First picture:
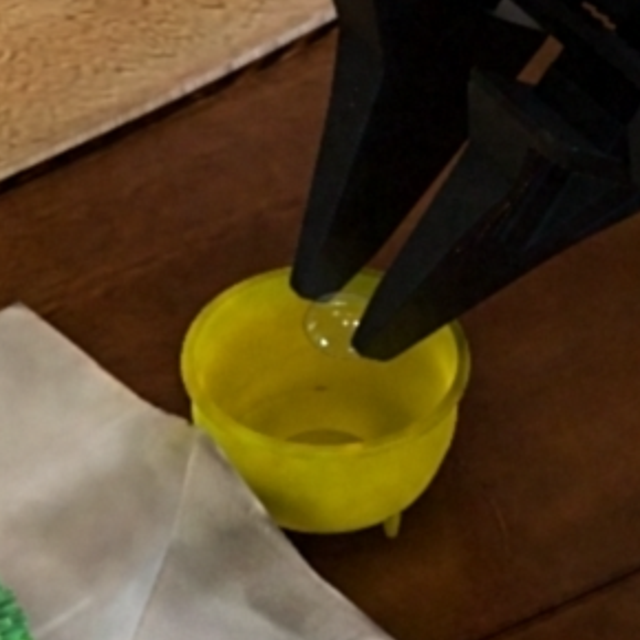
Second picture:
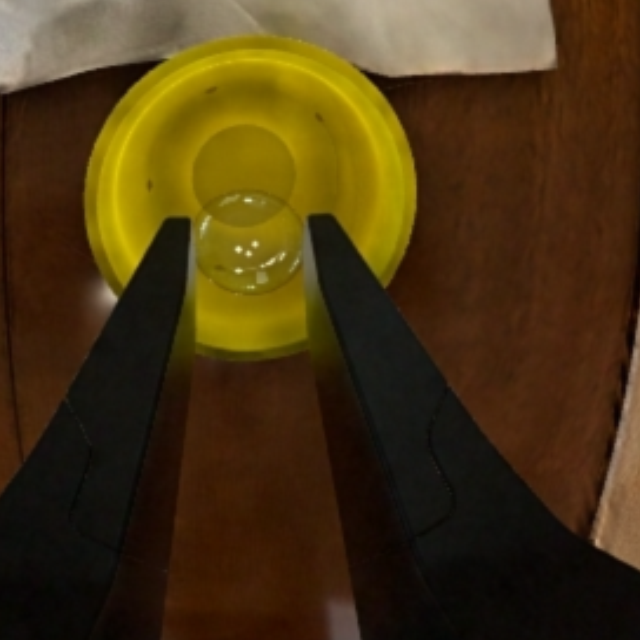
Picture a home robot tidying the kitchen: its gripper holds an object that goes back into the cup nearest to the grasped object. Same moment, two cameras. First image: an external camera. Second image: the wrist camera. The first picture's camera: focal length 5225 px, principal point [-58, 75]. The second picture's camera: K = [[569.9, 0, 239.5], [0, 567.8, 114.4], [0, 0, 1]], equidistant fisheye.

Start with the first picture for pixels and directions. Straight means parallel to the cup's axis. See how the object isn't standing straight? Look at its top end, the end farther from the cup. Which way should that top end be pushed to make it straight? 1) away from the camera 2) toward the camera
2
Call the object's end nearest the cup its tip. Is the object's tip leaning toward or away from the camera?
It's leaning toward the camera.
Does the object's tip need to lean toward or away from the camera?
It needs to lean away from the camera.
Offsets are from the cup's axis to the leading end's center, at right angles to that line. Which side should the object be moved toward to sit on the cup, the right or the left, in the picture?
left
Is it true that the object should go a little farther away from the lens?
No
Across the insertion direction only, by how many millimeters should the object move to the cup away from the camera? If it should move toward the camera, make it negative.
-1 mm
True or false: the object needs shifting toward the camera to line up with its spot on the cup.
True
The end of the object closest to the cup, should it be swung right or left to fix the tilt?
It should be swung right.
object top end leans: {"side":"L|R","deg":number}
{"side":"R","deg":7}
